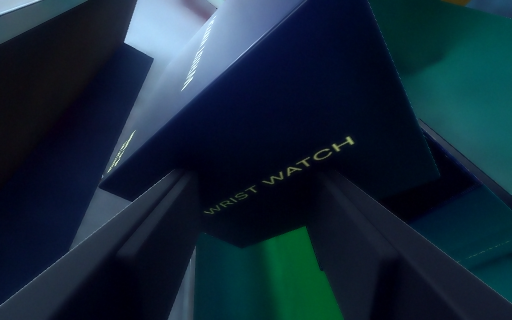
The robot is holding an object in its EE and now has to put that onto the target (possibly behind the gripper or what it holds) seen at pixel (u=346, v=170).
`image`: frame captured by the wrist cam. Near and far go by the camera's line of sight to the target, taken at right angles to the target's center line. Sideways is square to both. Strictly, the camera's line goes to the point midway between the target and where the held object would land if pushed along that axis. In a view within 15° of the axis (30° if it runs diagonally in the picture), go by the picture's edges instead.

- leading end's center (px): (303, 147)
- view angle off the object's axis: 49°
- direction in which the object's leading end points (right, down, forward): [0.65, 0.51, 0.56]
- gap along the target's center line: 34.5 mm
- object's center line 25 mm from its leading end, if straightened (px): (269, 129)
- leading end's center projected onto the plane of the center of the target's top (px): (340, 166)

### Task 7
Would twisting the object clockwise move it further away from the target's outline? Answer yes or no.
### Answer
Yes

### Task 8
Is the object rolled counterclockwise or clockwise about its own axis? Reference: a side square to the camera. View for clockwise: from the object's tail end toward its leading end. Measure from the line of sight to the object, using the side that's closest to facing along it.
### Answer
clockwise

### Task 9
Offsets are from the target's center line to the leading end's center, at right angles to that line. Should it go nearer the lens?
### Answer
Yes

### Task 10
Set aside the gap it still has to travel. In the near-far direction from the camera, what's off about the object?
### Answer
It's too far from the camera.

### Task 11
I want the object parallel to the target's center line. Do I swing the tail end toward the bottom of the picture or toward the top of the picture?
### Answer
down

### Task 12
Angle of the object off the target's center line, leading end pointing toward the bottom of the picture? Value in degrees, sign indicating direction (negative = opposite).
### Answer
13

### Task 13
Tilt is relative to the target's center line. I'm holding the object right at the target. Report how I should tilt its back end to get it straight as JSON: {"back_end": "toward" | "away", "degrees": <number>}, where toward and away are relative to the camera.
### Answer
{"back_end": "away", "degrees": 3}

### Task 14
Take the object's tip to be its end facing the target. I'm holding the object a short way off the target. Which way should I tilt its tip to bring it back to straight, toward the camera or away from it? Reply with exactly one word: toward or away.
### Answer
toward
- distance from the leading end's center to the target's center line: 5.8 mm
